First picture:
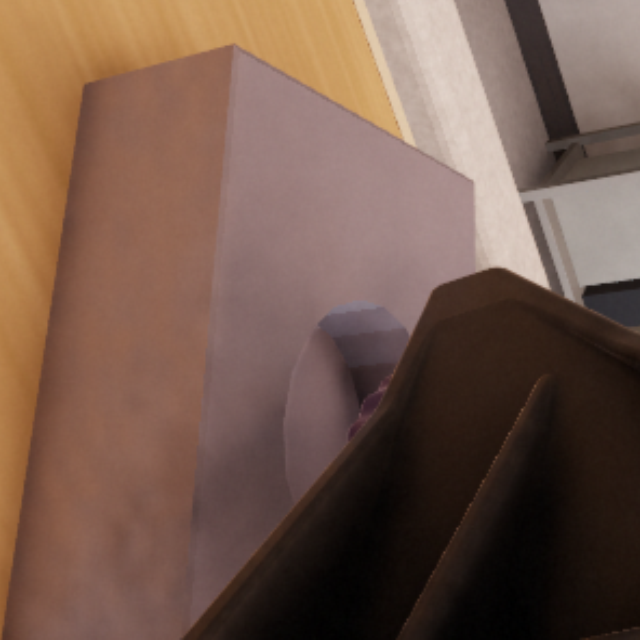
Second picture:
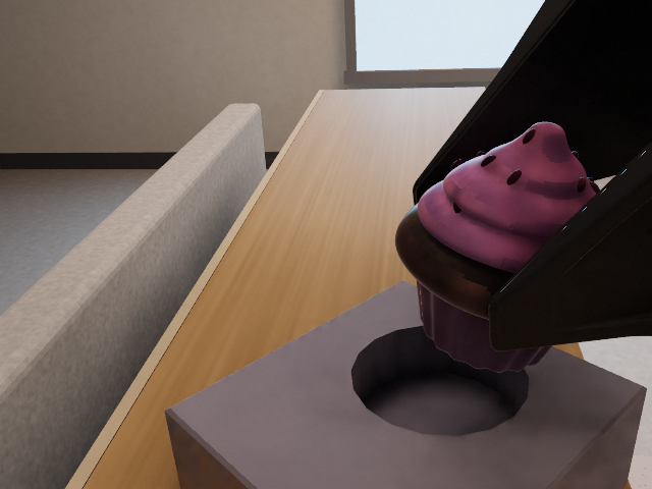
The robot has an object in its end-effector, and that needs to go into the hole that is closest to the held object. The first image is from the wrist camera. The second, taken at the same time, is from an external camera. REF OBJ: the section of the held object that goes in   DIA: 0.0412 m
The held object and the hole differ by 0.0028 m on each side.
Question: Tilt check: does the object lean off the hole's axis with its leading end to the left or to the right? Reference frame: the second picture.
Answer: left
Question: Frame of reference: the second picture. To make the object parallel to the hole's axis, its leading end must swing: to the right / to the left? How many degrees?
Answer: 10° right
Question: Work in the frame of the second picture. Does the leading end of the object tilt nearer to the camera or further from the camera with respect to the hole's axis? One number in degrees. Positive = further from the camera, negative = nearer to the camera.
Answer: 2
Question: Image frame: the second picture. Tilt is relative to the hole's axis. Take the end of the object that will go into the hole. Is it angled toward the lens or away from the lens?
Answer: Away from the lens
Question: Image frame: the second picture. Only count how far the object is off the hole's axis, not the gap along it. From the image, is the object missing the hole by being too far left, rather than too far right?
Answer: No
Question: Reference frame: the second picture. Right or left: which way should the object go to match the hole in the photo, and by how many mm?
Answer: Left, 10.5 mm
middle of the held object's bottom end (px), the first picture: (406,469)
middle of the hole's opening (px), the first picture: (367,431)
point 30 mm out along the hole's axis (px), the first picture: (518,417)
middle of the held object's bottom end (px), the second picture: (481,333)
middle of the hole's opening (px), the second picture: (438,374)
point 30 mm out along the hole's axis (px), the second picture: (441,275)
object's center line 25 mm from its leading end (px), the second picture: (506,250)
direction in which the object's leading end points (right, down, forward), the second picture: [-0.12, 0.86, 0.50]
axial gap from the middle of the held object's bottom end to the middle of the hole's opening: 13.0 mm
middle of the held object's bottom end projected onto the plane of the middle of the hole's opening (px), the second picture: (478,374)
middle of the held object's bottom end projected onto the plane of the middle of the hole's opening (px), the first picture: (340,474)
